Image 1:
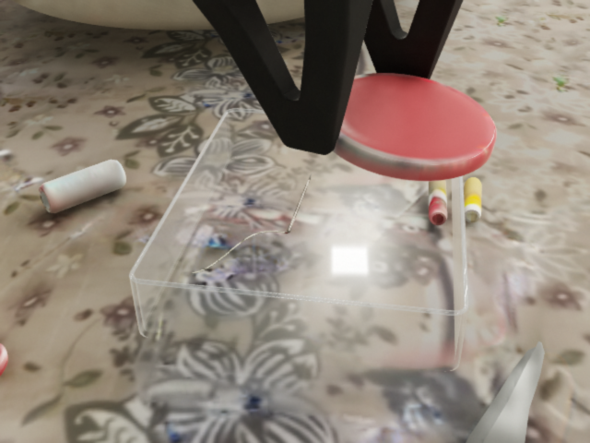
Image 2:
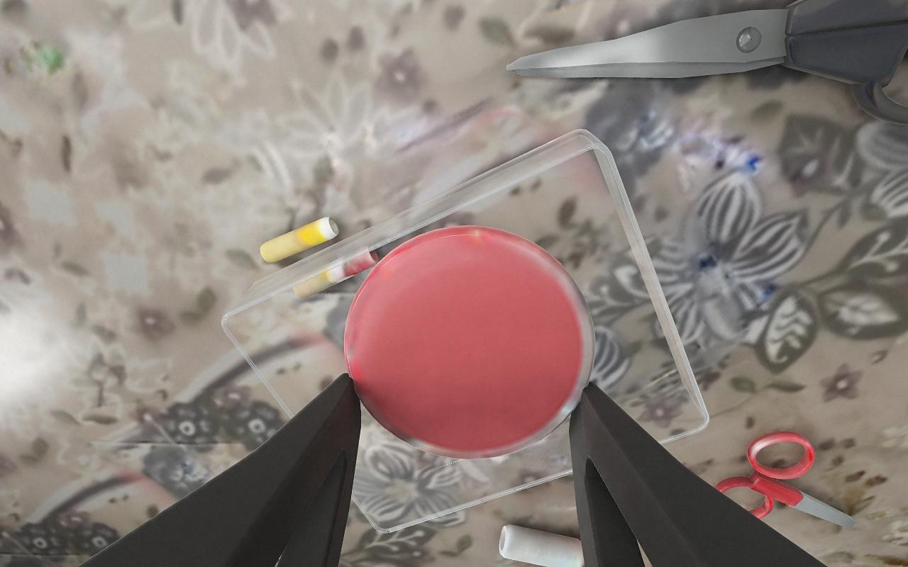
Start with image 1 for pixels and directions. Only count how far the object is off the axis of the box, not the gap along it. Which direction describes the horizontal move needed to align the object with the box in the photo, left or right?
Left
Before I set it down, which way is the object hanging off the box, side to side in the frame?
Right
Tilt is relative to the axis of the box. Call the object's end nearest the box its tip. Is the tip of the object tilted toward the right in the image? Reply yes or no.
no
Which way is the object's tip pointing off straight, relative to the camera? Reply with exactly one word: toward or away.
away
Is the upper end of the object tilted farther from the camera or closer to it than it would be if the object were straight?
closer
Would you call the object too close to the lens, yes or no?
Yes
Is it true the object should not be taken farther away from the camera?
No
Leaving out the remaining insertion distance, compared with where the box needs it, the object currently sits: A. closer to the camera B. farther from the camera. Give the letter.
A
